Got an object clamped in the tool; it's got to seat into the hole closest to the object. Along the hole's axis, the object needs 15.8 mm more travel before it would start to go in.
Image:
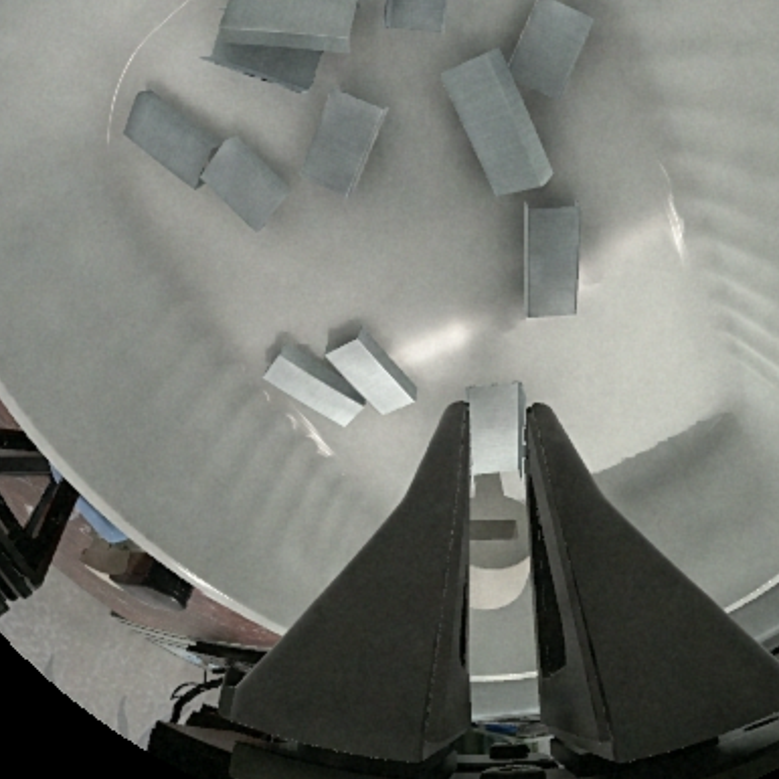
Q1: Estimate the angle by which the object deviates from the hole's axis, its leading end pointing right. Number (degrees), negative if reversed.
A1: 6
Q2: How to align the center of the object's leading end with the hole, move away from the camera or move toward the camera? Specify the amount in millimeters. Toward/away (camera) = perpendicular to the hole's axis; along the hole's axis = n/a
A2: Toward, 6.5 mm
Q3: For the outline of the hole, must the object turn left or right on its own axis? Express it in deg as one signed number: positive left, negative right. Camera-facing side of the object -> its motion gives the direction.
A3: 4
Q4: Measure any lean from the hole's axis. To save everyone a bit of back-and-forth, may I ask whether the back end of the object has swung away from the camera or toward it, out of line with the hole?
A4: Away
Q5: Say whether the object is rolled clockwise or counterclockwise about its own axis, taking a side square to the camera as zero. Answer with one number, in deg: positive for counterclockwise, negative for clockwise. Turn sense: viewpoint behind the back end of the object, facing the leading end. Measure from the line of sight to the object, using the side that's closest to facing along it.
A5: 7
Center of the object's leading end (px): [496, 479]
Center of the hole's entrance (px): [492, 529]
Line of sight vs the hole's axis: 31°
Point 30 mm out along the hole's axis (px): [501, 465]
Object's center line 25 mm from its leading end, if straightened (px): [505, 413]
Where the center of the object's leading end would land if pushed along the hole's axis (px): [492, 510]
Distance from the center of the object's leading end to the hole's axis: 6.6 mm
